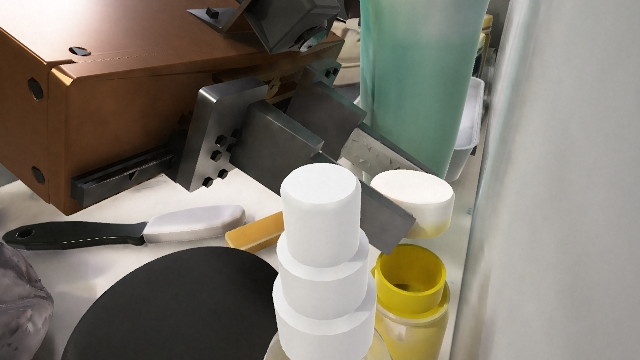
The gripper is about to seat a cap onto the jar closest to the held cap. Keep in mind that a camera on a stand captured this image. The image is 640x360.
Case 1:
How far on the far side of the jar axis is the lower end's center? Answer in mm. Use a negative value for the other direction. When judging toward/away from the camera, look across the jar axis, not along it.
13.0
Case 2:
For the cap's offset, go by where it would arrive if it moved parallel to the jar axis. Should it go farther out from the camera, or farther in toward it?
Farther in toward the camera, 13.0 mm.
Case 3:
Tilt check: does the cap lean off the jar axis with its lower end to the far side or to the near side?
Near side
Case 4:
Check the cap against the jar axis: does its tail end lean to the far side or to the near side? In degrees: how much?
10 degrees to the far side
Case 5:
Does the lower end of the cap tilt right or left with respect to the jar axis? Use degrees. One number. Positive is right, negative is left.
-1
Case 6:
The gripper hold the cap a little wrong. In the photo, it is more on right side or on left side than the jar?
Left side
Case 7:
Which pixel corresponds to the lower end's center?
(407, 217)
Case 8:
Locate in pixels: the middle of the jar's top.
(410, 267)
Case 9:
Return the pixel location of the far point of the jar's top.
(413, 244)
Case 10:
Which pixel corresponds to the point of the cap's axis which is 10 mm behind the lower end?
(410, 194)
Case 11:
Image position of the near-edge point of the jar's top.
(407, 294)
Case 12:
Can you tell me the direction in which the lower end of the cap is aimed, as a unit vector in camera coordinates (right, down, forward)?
[-0.04, 0.91, 0.42]
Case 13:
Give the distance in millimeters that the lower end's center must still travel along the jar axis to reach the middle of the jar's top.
13.2 mm
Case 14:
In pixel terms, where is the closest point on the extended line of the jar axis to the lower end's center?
(414, 241)
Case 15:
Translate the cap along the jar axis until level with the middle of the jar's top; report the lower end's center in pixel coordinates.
(403, 242)
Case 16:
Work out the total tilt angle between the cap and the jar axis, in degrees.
10
